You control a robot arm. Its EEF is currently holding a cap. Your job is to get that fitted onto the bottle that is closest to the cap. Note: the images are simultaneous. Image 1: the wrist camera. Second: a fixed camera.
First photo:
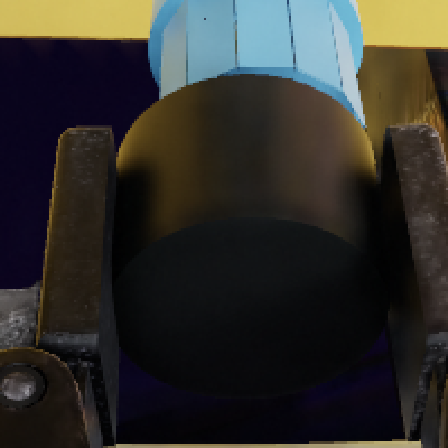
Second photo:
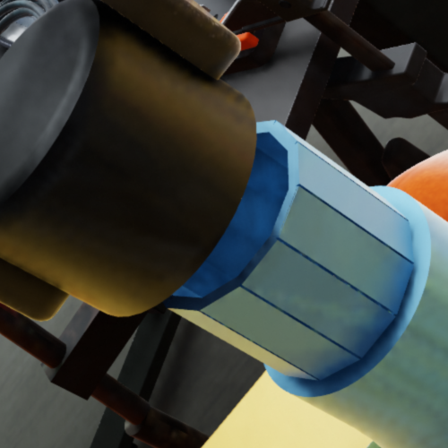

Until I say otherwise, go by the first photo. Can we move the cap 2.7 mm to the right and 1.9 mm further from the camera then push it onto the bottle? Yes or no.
Yes. It's already straight, so go ahead.
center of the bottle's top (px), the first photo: (261, 150)
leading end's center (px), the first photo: (245, 176)
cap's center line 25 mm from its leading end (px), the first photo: (251, 307)
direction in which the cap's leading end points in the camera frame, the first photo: [-0.08, -0.62, 0.78]
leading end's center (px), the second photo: (167, 198)
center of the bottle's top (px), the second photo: (221, 212)
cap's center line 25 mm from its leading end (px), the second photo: (30, 113)
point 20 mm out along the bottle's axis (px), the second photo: (118, 146)
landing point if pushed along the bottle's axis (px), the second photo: (205, 222)
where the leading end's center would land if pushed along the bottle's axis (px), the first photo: (243, 142)
